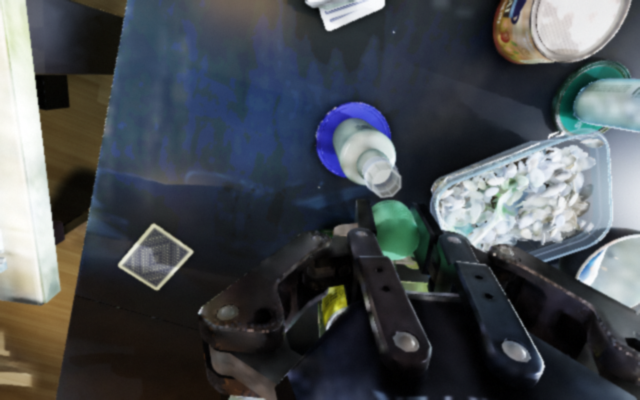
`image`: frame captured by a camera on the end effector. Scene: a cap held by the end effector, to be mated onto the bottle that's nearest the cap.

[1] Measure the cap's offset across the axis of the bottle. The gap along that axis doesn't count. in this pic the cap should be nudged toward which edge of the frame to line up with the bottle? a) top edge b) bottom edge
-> a

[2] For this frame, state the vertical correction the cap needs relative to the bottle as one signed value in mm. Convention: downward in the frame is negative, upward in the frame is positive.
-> +9.0 mm

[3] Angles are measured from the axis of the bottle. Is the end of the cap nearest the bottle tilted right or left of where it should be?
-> right

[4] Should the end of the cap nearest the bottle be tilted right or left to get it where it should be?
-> left

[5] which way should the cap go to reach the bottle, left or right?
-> right
